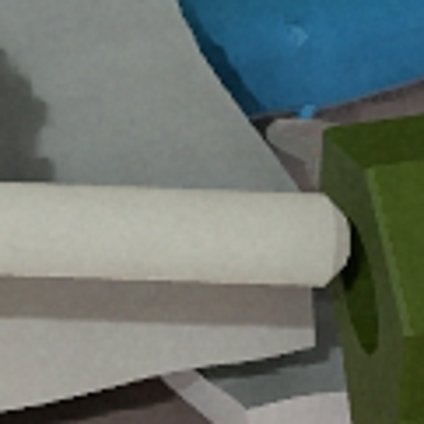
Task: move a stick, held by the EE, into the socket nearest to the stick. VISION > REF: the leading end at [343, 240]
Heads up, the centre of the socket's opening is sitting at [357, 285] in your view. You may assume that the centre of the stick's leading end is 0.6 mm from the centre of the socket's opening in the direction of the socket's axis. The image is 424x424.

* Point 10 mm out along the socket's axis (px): [231, 304]
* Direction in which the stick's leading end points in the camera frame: [1.00, 0.05, 0.07]
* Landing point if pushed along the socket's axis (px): [350, 239]
